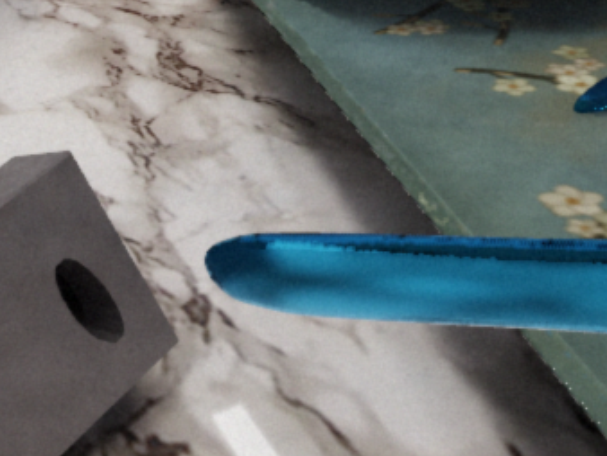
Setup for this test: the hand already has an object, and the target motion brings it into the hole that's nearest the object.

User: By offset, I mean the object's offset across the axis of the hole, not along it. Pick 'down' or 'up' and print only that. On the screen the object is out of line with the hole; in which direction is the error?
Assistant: up

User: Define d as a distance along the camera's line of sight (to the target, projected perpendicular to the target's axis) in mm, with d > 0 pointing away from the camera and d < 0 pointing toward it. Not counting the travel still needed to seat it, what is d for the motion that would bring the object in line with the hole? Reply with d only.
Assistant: -7.7

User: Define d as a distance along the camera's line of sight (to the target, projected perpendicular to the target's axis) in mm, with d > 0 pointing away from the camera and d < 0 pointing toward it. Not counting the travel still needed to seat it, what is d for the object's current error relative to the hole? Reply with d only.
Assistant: 7.7
